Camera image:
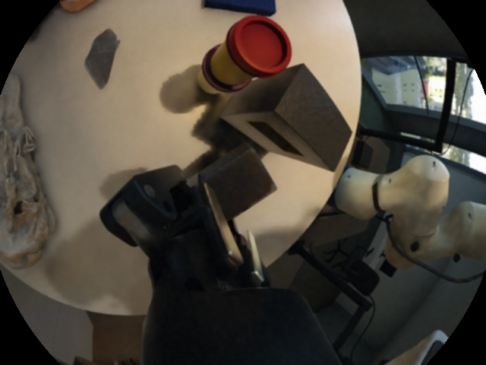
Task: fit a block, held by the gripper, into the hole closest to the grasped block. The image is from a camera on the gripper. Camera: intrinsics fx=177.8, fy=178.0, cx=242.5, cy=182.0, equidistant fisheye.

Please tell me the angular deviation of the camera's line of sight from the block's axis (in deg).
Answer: 85°

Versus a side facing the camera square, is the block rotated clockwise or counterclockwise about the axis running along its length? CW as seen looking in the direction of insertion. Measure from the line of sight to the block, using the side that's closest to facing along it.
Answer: Clockwise

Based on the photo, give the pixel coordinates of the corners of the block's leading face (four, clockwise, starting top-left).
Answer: (246, 140), (253, 146), (278, 189), (269, 178)

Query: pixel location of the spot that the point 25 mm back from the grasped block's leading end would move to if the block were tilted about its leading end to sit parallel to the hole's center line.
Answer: (249, 187)

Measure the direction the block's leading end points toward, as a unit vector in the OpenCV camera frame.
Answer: [0.83, -0.55, -0.05]

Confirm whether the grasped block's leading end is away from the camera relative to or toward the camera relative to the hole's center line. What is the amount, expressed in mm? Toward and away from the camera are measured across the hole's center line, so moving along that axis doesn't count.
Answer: Can't tell exactly from this view: probably between 4.0 mm toward and 12.0 mm away. A closer look or another angle would help.

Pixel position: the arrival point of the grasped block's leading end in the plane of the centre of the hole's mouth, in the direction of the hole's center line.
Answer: (276, 140)

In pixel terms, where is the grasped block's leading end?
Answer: (262, 164)

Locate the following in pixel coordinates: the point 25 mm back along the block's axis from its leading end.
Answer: (240, 179)

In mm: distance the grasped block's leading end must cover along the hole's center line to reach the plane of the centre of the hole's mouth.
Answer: 27.1 mm

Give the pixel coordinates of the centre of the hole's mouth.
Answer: (275, 138)

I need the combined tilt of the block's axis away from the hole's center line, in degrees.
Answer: 26°
